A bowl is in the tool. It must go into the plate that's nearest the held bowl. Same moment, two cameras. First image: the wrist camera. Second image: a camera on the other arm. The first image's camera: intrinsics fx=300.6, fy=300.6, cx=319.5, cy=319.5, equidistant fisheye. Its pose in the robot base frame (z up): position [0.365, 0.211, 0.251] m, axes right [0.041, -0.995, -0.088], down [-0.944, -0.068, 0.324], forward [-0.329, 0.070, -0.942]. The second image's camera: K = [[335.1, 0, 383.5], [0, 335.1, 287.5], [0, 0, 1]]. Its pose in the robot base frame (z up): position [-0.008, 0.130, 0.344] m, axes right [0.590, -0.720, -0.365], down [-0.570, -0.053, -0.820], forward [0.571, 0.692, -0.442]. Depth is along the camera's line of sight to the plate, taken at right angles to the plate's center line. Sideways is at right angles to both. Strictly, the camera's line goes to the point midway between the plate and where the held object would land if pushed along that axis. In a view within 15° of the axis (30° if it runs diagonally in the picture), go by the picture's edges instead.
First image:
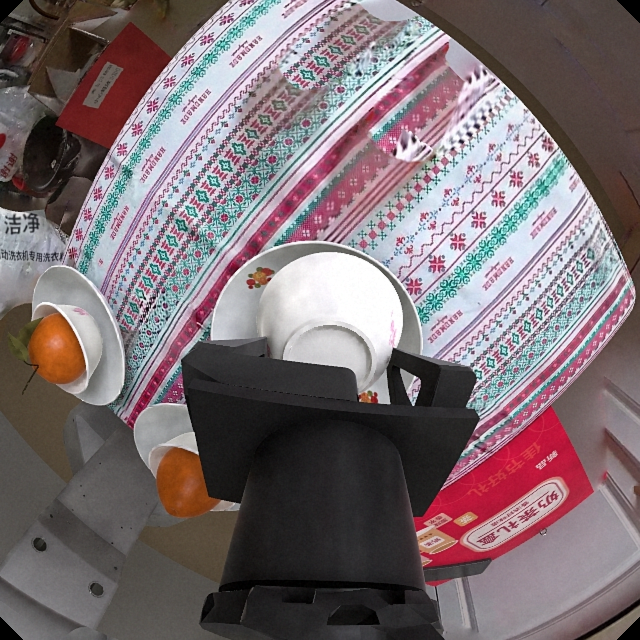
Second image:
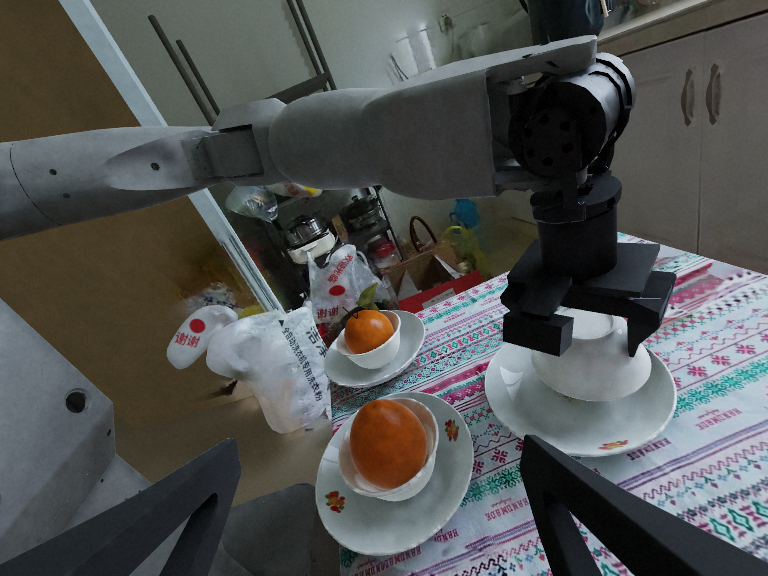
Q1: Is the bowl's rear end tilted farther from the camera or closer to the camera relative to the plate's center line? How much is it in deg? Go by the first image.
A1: farther, 2 degrees
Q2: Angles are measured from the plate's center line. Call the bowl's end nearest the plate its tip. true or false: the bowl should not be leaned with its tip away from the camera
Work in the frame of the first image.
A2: false
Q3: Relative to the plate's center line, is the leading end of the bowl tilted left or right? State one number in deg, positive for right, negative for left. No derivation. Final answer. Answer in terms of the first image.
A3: -4
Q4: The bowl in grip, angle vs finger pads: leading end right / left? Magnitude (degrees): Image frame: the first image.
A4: 0 degrees
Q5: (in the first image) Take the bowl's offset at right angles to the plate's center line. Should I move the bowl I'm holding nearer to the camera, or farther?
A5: I should move it farther.
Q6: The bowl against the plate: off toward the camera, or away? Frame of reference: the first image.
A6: toward the camera
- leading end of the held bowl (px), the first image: (329, 325)
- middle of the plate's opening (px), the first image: (312, 353)
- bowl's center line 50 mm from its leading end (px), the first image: (329, 358)
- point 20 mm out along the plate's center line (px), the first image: (309, 365)
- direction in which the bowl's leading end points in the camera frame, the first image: [0.03, -0.37, 0.93]
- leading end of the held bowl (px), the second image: (586, 358)
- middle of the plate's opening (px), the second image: (567, 377)
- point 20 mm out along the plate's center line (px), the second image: (565, 364)
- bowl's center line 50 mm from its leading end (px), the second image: (584, 324)
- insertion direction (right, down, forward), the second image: [0.36, 0.82, 0.44]
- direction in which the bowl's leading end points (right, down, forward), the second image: [0.35, 0.79, 0.51]
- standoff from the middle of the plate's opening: 6.0 mm
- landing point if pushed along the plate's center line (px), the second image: (586, 362)
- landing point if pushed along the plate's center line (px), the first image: (330, 322)
